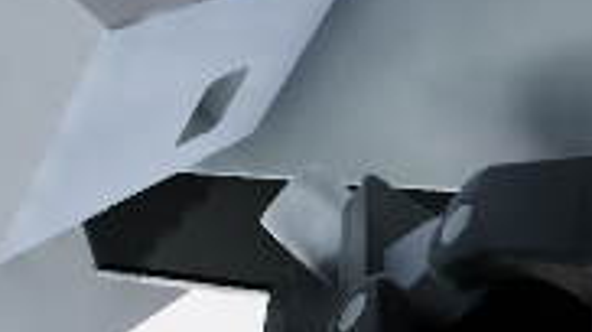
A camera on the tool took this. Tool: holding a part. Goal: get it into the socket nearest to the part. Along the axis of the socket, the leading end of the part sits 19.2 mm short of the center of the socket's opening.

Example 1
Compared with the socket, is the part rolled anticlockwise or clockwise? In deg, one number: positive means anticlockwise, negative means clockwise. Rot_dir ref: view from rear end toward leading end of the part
-17

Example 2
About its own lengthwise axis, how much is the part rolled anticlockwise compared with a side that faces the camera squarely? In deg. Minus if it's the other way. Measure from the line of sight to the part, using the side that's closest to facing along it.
22

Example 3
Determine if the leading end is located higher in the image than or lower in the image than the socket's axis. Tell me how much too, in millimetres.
Lower, 1.7 mm

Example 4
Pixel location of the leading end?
x=287, y=189

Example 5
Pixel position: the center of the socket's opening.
x=213, y=105

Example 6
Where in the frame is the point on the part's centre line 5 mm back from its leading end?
x=310, y=211

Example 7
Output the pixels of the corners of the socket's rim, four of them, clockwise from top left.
x=210, y=81, x=254, y=62, x=216, y=128, x=172, y=149

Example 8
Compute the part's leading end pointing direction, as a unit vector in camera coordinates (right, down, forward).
[-0.73, -0.67, 0.17]

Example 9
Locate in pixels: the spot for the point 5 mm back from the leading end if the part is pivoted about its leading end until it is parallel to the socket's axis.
x=310, y=211

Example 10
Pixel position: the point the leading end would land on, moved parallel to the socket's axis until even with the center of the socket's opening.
x=203, y=110

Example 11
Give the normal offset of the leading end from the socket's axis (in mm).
2.8 mm
